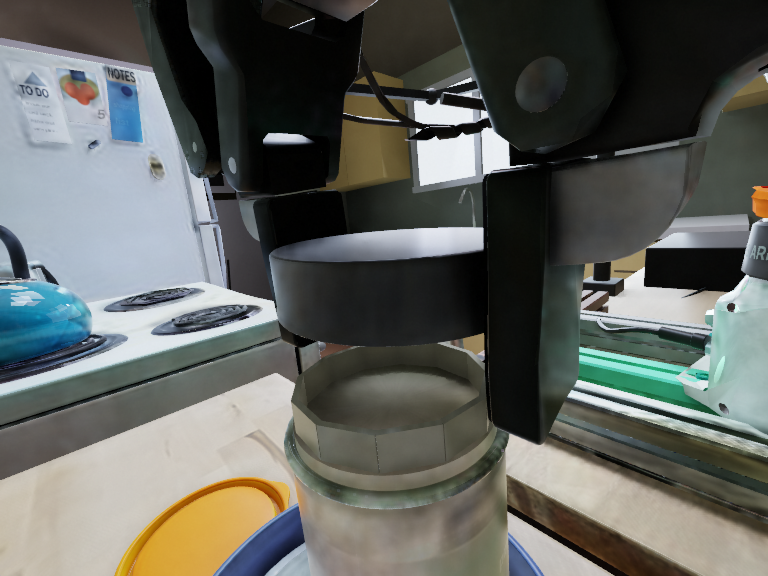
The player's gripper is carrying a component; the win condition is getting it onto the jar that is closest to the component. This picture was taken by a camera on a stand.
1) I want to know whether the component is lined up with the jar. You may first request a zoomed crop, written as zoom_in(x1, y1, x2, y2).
zoom_in(230, 50, 700, 520)
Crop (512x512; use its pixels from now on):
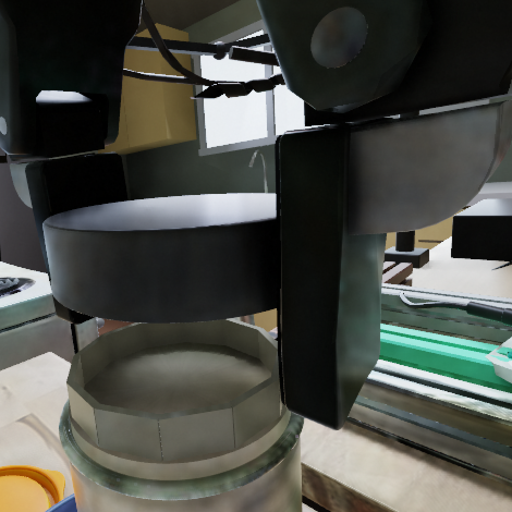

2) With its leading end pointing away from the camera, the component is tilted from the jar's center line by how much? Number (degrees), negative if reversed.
3

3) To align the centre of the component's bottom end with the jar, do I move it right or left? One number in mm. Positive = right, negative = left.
-4

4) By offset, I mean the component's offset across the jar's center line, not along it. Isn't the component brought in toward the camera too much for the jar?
Yes
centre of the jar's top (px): (174, 352)
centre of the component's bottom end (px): (184, 270)
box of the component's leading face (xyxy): [52, 242, 324, 324]
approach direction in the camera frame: [0.10, 0.98, 0.20]
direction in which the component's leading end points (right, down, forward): [0.07, 0.97, 0.24]
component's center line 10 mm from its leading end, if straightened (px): (180, 219)
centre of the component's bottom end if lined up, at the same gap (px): (166, 270)
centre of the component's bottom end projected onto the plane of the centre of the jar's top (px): (192, 352)
